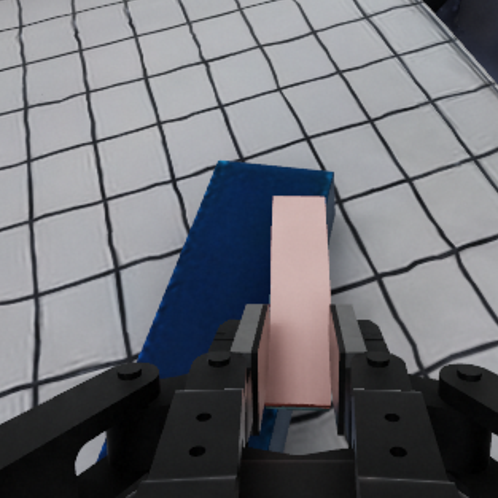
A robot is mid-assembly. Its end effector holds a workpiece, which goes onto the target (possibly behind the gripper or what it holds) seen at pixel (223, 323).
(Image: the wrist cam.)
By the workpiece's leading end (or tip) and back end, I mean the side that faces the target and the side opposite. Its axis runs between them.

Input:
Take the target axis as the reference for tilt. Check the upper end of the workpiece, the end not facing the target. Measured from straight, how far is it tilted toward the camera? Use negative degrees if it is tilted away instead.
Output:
8°
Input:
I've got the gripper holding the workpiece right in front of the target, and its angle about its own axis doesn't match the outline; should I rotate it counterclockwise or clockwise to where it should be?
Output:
Rotate it 11° clockwise.
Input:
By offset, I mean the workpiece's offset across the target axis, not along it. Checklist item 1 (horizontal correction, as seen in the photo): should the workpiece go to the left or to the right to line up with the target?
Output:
Left
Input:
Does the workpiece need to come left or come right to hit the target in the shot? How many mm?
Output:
Left, 28 mm
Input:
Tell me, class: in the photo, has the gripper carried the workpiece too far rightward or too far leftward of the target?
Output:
It has carried it too far rightward.
